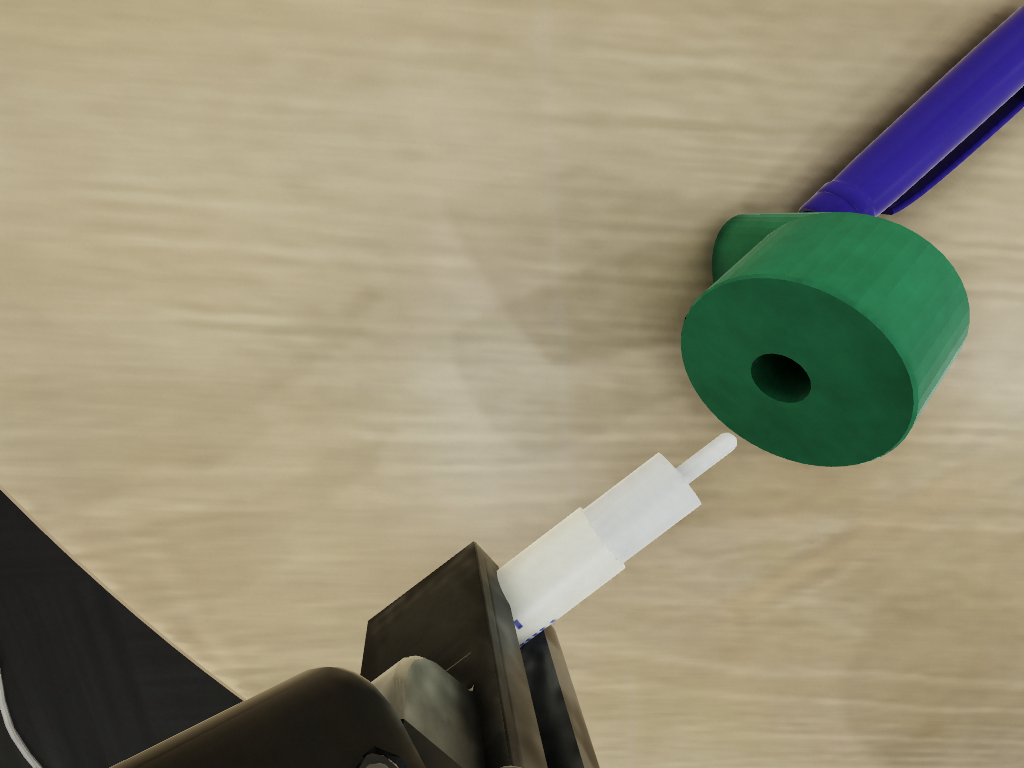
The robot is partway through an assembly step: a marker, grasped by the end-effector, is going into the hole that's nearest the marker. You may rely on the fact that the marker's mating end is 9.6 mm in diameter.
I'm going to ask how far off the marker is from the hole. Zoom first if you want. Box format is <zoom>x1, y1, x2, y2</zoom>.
<zoom>470, 260, 830, 620</zoom>
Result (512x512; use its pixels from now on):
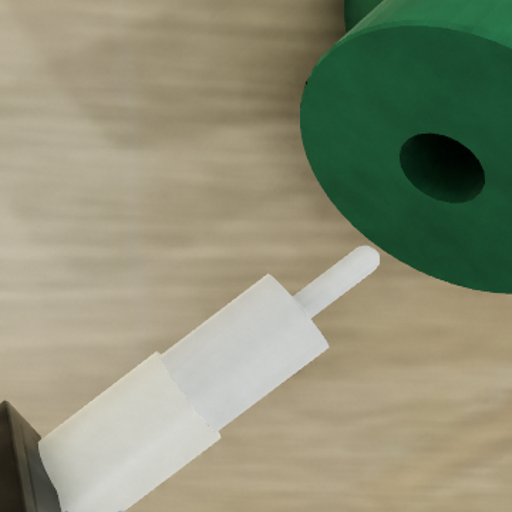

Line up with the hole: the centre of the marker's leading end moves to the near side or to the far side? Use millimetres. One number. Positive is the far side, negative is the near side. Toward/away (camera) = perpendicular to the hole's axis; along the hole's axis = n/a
+4.1

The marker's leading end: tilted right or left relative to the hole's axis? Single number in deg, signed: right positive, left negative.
+11

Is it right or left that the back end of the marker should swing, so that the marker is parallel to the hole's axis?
right

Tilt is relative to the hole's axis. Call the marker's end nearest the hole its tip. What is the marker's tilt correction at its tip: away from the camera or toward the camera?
The tip needs 25° away from the camera.

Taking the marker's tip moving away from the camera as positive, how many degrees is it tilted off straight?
-25°

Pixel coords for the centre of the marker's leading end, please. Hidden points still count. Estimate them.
(376, 250)

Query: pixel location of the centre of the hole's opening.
(440, 168)

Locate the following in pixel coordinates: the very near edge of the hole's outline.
(461, 143)

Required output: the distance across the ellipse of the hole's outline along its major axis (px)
91 px

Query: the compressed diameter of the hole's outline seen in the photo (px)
61 px

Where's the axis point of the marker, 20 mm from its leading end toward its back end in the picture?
(225, 365)

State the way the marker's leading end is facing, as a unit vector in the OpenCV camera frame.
[0.79, -0.61, -0.04]

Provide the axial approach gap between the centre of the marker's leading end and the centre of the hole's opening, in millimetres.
18.9 mm

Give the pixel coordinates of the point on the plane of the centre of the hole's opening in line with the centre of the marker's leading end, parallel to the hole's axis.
(461, 151)
